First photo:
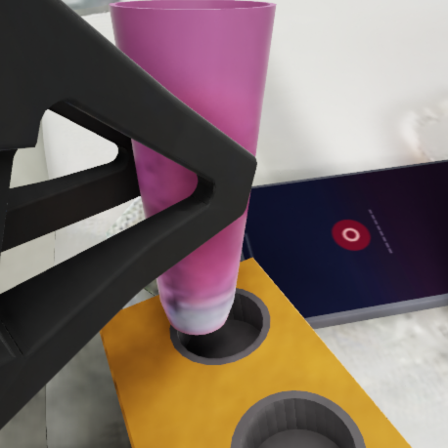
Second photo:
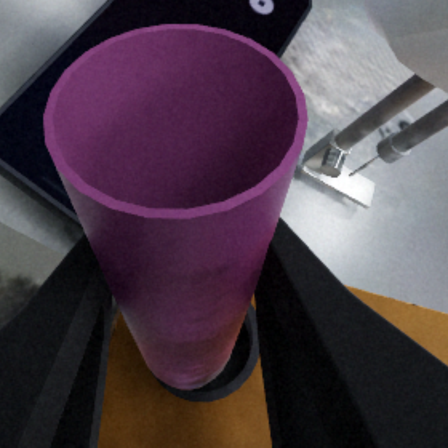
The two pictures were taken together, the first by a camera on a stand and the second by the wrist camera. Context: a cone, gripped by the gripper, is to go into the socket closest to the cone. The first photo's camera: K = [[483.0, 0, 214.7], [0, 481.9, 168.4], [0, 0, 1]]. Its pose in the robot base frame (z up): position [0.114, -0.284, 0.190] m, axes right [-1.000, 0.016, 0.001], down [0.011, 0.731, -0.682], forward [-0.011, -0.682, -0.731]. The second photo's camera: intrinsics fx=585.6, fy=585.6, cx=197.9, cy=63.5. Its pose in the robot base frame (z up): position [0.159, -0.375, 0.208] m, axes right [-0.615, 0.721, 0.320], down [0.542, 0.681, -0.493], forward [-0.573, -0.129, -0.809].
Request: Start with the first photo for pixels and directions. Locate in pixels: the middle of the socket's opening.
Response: (219, 322)

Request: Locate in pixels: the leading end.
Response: (197, 314)

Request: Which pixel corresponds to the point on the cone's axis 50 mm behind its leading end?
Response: (195, 151)

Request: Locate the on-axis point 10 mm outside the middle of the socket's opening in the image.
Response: (214, 297)

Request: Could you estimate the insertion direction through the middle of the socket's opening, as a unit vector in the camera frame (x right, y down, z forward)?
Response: [0.15, 0.87, 0.47]

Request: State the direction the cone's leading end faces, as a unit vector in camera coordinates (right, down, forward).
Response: [0.00, 0.92, 0.38]

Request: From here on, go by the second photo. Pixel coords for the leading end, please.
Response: (187, 351)

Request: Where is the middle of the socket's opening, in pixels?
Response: (201, 334)

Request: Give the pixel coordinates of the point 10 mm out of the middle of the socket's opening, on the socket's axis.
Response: (201, 324)

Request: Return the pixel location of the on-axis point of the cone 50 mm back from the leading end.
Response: (183, 238)

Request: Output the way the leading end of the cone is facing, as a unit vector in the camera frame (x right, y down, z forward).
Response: [0.00, 0.74, 0.68]

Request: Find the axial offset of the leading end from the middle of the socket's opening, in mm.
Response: 4.5 mm

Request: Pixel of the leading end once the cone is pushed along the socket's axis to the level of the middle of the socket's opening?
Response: (187, 355)

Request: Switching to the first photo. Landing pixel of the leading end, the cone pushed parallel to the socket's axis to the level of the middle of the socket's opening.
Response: (200, 325)

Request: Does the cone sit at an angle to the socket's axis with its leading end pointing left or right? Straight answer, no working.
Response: Left

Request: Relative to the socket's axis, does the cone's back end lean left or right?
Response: Right

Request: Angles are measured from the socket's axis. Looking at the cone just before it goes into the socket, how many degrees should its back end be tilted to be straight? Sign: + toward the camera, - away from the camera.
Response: +4.5°

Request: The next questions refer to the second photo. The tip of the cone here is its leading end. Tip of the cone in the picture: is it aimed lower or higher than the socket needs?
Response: lower

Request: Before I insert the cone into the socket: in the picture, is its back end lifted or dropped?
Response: Lifted
